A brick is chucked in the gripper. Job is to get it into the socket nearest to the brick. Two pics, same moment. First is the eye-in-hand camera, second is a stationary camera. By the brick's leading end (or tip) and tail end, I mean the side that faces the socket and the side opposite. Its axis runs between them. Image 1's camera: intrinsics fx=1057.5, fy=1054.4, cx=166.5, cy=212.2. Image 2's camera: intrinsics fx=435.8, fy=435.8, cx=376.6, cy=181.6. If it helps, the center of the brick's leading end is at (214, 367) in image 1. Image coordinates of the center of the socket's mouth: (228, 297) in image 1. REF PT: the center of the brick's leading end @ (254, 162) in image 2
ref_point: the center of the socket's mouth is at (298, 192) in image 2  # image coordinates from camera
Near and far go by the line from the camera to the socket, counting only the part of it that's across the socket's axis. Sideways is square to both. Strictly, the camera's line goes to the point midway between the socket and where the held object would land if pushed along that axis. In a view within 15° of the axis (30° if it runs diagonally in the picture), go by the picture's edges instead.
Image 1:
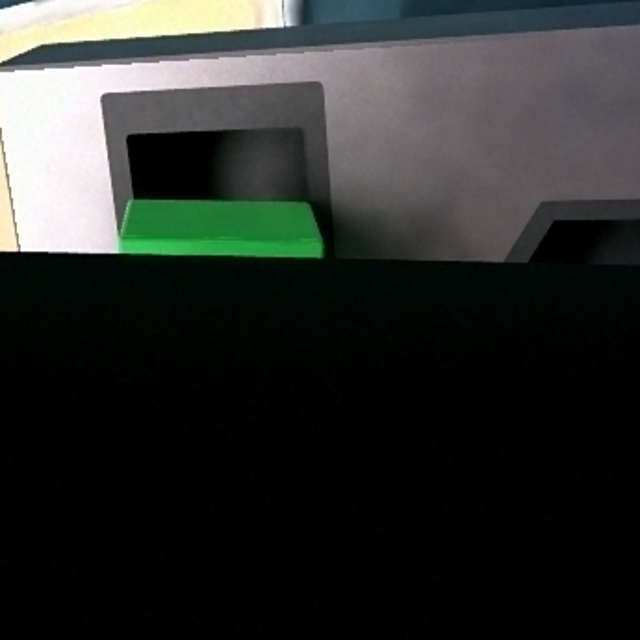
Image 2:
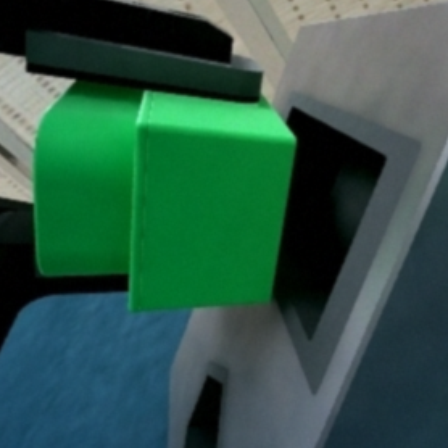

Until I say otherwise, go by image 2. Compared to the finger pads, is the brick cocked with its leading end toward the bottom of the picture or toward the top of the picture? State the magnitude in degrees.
0°
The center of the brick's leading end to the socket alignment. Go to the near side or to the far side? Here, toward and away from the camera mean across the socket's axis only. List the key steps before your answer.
Image 2: leading end at (254, 162), socket at (298, 192)
Image 1: leading end at (214, 367), socket at (228, 297)
Let g be the gap along the axis, d the offset away from image 2's camera, and s the offset downward in image 2
s ≈ -3.4 mm
In image 2 it looks 11.8 mm out along the axis: 0.95 g + 0.32 d + 0.01 s = 11.8
In image 1 it looks 4.2 mm across the axis (right is positive): 0.69 d + 0.73 s = 4.2
Solving: g = 9.2 mm, d = 9.7 mm
Answer: Near side
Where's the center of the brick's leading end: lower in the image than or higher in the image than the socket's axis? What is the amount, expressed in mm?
3.4 mm higher
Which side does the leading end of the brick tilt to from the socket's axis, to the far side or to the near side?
Near side
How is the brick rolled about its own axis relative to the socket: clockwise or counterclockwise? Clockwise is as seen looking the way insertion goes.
Clockwise
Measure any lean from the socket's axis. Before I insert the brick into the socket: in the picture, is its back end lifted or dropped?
Dropped
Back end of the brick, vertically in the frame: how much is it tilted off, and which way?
14°, down
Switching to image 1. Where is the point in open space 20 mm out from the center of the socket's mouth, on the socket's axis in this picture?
(203, 342)
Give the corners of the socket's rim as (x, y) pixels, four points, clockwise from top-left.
(125, 134), (303, 126), (327, 452), (164, 445)
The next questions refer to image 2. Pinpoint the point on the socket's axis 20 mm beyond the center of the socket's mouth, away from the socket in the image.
(207, 164)
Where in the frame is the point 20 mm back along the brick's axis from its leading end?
(158, 155)
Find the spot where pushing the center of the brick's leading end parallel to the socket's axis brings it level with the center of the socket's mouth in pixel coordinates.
(290, 174)
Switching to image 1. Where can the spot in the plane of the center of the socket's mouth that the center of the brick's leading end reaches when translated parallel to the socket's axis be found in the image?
(226, 346)
